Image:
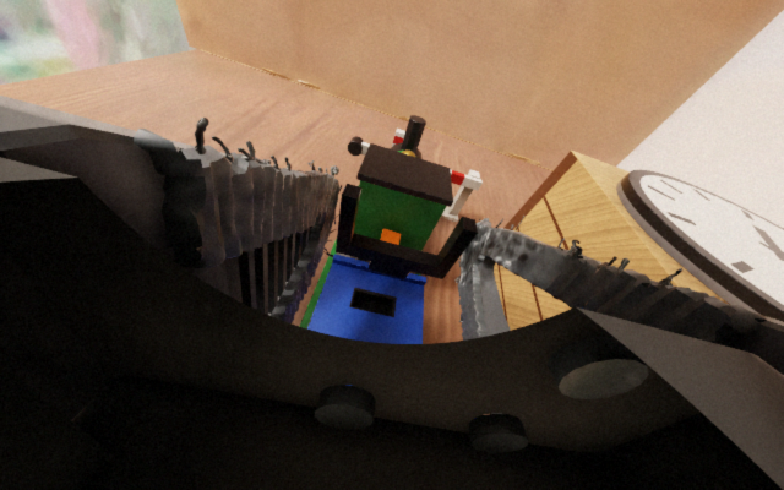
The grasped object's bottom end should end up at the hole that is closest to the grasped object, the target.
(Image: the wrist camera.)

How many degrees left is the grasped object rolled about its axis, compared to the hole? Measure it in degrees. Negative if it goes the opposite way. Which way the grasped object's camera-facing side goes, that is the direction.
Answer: 0
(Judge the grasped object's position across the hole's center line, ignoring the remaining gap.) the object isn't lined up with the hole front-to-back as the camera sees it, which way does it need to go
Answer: forward, toward the camera
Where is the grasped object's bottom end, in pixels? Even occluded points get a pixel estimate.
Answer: (387, 270)
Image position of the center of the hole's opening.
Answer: (374, 302)
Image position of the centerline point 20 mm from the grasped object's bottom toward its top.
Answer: (397, 245)
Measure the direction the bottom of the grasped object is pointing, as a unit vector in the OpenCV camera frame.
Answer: [-0.24, 0.64, 0.72]
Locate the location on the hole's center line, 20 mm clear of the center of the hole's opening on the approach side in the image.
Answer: (382, 282)
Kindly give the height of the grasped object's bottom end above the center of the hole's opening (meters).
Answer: 0.0146
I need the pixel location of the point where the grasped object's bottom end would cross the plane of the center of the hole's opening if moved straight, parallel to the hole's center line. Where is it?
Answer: (381, 284)
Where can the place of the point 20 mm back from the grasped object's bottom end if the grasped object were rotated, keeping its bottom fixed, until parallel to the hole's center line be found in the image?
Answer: (397, 246)
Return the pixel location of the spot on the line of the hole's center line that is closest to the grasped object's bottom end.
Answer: (379, 288)
